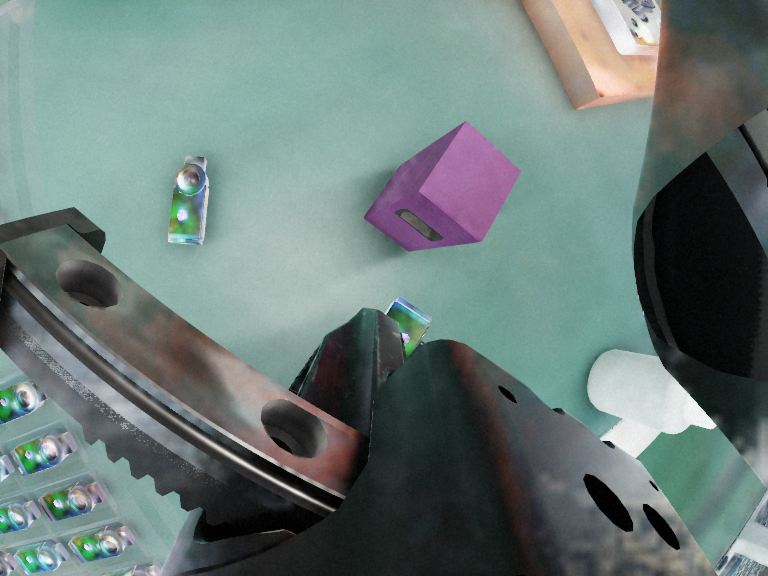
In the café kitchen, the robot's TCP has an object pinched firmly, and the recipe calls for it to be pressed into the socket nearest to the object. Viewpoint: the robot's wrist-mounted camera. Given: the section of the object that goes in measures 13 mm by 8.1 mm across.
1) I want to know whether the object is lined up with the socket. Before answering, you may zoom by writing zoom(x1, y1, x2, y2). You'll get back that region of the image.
zoom(380, 170, 570, 360)
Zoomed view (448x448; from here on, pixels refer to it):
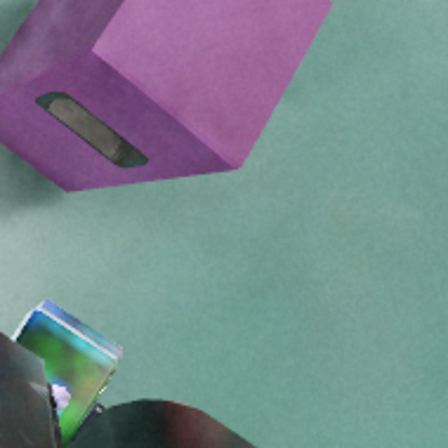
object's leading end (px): (80, 326)
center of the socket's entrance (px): (92, 130)
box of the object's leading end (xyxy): [36, 296, 127, 354]
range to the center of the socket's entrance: 12.6 cm
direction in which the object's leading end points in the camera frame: [0.54, -0.83, 0.15]
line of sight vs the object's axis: 81°
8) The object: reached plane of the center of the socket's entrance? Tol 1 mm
no
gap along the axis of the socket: 2.4 cm
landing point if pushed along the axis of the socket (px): (175, 172)
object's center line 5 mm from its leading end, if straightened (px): (60, 359)
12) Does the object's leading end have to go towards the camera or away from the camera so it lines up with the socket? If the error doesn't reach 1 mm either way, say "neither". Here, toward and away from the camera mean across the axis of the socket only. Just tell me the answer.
away
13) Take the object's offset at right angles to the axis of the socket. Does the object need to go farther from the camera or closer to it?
Farther from the camera, by 4 mm.
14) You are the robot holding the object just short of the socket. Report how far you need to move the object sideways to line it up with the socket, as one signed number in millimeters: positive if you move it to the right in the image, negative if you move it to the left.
-12 mm
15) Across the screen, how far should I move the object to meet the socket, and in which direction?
12 mm to the left
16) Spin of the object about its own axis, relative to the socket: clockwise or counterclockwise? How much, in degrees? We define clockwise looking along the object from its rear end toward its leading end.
counterclockwise, 17°
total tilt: 1°
